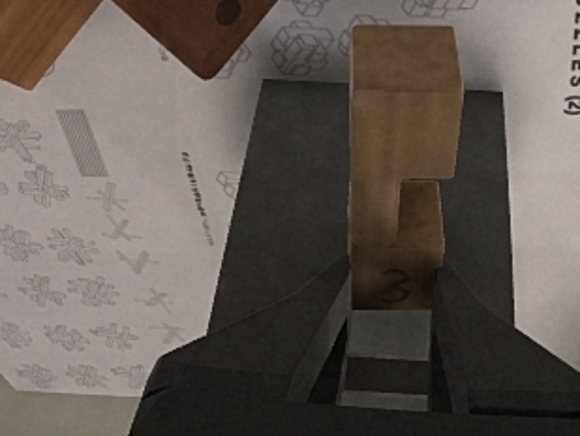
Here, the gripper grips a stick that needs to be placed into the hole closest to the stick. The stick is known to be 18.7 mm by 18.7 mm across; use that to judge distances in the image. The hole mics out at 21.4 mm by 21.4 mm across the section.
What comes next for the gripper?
Twist the stick 5° clockwise, as seen from its back end. Then guide it straight in.
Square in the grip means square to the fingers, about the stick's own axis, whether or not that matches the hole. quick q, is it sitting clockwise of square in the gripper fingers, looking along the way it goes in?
no
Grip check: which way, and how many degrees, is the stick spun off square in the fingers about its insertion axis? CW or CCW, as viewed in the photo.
CCW 6°
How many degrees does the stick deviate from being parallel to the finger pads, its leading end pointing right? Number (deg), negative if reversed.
-1
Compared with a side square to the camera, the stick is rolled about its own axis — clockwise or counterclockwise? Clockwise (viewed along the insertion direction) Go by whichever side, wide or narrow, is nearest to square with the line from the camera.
counterclockwise
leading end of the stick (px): (391, 277)
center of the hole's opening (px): (387, 315)
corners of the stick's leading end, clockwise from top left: (348, 244), (431, 244), (436, 311), (348, 312)
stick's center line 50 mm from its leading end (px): (402, 107)
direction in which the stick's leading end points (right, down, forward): [0.00, 0.74, 0.67]
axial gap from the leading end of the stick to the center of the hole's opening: 15.1 mm
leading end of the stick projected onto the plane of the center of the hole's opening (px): (388, 317)
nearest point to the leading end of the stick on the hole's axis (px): (389, 275)
